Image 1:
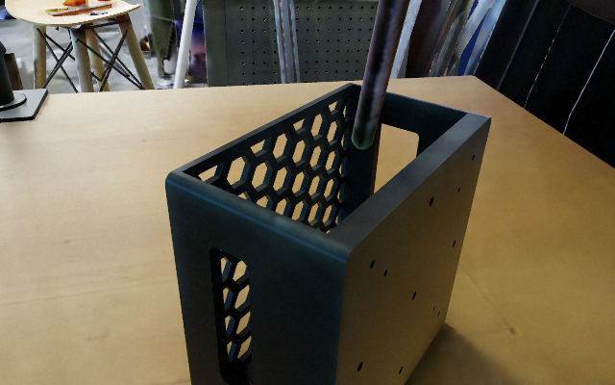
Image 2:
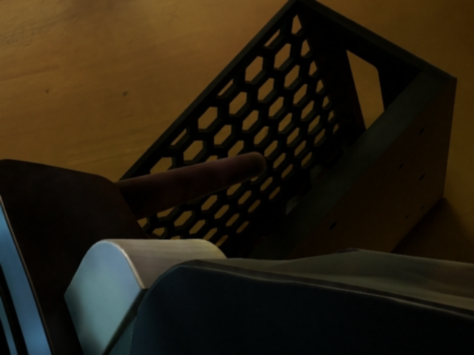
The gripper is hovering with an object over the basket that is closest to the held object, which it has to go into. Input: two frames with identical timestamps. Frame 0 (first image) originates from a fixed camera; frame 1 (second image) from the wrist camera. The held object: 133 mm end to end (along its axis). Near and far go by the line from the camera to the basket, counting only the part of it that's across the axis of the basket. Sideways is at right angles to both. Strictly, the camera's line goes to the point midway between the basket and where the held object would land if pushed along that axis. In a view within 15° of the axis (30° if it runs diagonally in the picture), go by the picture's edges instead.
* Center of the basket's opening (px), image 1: (343, 138)
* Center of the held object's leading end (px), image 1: (361, 142)
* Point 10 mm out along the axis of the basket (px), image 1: (345, 116)
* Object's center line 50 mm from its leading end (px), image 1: (383, 49)
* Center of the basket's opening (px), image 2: (246, 146)
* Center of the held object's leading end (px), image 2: (256, 164)
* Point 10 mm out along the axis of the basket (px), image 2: (237, 135)
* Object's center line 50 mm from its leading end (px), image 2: (195, 182)
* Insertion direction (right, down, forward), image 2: [0.36, 0.35, 0.87]
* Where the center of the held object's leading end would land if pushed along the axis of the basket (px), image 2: (258, 166)
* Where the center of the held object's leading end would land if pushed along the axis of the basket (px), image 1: (361, 147)

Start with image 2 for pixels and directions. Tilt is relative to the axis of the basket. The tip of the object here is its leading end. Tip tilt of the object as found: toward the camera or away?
As found, the tip is tilted 20.7° away from the camera.

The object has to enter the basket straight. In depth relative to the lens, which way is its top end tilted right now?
Toward the lens

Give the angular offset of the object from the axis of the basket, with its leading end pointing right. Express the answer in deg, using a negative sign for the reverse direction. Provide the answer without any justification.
+18.7

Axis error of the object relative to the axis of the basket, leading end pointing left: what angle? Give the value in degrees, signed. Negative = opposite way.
-18.7

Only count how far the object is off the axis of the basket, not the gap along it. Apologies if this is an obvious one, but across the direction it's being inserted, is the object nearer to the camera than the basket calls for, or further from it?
nearer

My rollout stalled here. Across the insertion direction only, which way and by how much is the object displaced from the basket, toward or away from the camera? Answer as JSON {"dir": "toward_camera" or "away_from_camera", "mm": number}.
{"dir": "toward_camera", "mm": 10.2}

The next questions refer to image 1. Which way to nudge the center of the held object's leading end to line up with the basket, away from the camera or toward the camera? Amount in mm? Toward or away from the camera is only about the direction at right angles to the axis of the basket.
Away, 7.1 mm

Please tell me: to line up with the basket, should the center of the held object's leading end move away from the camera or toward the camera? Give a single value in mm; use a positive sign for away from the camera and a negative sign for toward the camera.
+7.1
